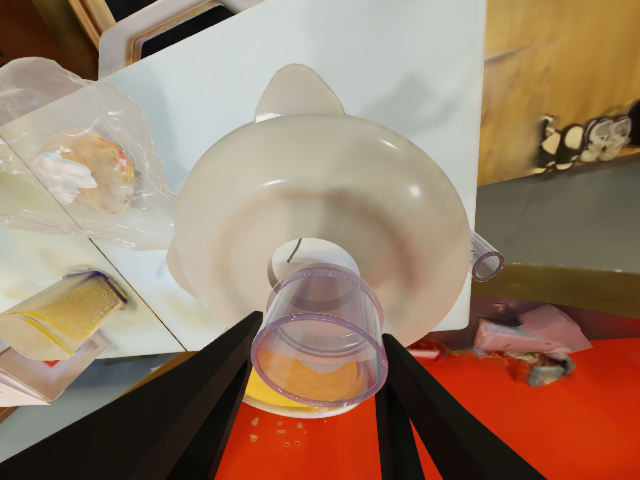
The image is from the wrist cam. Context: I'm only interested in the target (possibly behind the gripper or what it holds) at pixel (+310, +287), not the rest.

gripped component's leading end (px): (325, 302)
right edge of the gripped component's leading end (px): (372, 311)
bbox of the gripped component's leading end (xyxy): [280, 262, 373, 336]
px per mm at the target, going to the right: 2.2
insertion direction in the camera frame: [0.11, -0.49, 0.86]
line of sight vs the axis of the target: 43 deg
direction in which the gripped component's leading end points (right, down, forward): [0.11, -0.44, 0.89]
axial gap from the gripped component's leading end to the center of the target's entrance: 7.1 mm
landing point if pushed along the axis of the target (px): (327, 291)
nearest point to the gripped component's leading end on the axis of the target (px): (307, 298)
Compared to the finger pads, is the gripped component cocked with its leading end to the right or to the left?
right
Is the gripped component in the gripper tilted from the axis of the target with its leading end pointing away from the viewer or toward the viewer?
away
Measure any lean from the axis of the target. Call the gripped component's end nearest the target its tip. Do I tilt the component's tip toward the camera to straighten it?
Yes.
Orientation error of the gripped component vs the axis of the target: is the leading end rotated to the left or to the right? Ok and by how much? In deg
right, 1 deg
